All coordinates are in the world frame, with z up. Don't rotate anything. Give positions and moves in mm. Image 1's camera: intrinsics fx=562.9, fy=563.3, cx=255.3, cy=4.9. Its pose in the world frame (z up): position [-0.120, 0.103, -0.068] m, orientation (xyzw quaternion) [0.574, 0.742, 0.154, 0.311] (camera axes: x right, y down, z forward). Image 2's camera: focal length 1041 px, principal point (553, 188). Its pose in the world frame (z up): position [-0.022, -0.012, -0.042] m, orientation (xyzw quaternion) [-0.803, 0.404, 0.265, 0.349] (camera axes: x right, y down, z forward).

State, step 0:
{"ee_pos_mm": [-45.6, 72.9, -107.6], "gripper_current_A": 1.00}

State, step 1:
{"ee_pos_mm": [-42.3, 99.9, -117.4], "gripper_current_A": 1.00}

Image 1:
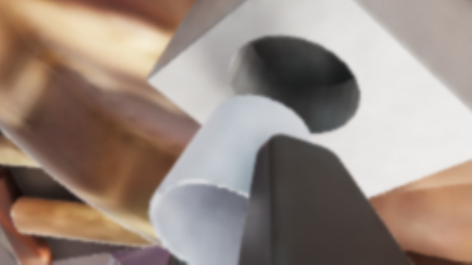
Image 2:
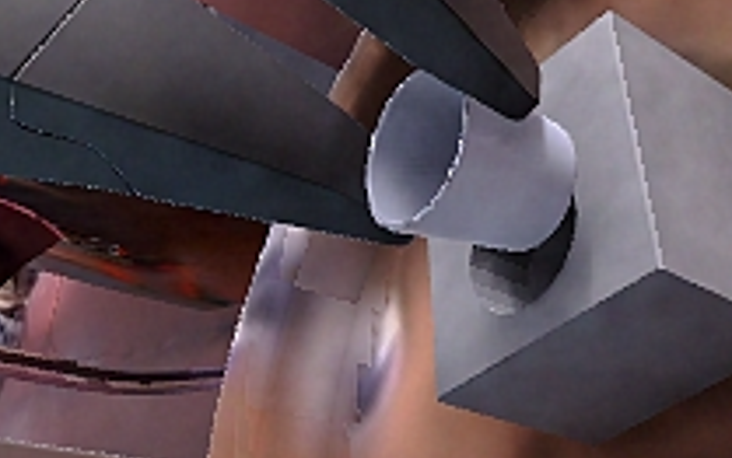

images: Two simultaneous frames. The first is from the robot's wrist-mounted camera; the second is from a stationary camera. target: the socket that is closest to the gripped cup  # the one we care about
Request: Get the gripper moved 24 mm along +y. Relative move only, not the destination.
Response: [0.0, 24.0, 0.0]
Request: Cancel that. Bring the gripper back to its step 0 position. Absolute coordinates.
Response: [-45.6, 72.9, -107.6]
